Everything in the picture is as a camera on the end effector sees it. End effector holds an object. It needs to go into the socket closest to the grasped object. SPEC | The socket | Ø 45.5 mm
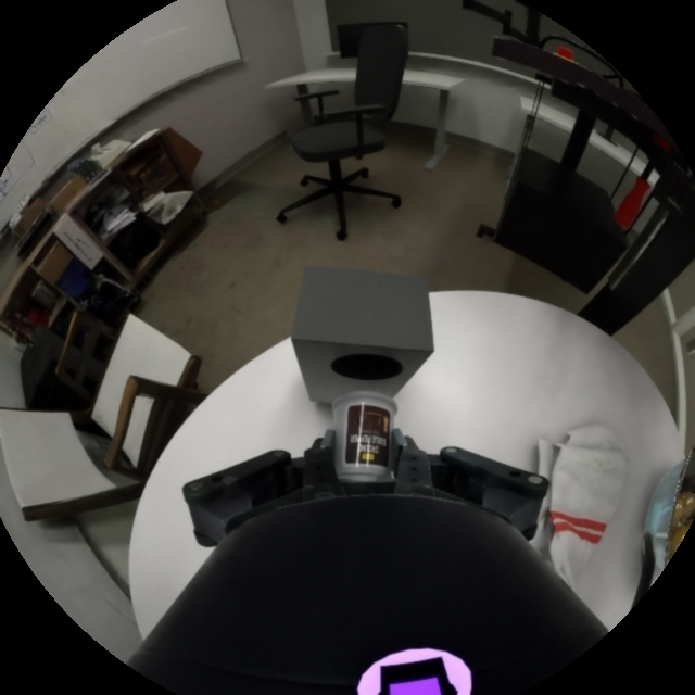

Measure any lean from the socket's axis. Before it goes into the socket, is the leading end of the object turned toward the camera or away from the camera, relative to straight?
away
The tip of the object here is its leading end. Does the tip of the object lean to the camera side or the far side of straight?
It leans to the far side, by 15°.
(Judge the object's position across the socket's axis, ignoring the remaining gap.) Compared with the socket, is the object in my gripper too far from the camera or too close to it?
It's too far from the camera.
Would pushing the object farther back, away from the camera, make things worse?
Yes
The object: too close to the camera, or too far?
Too far
